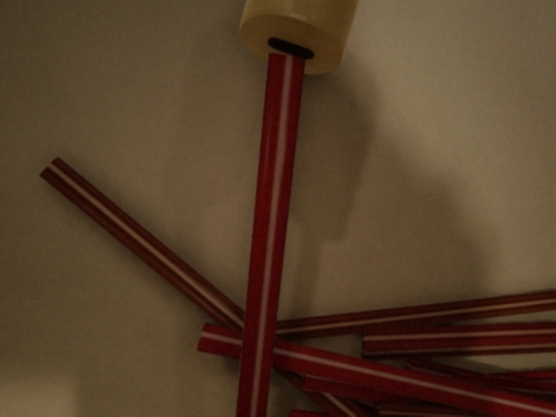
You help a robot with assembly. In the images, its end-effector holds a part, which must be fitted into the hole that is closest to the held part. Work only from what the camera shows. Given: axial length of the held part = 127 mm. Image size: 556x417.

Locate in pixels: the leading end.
(287, 56)
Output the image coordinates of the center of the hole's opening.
(290, 48)
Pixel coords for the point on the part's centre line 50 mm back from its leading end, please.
(258, 339)
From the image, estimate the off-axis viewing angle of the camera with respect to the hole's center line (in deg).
64 deg
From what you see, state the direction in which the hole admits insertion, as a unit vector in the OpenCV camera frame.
[0.26, -0.97, -0.02]
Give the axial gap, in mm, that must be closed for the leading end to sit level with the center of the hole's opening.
3.1 mm
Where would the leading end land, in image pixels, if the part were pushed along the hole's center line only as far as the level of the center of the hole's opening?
(292, 37)
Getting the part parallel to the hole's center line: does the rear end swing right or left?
left
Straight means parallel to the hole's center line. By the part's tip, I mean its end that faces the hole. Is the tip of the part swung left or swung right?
It's swung left.
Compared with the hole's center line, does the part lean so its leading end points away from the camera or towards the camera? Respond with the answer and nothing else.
towards
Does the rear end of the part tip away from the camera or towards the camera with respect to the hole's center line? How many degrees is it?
away, 8 deg
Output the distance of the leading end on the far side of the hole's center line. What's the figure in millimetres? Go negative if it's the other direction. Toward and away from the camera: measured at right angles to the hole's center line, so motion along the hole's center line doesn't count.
-3.6
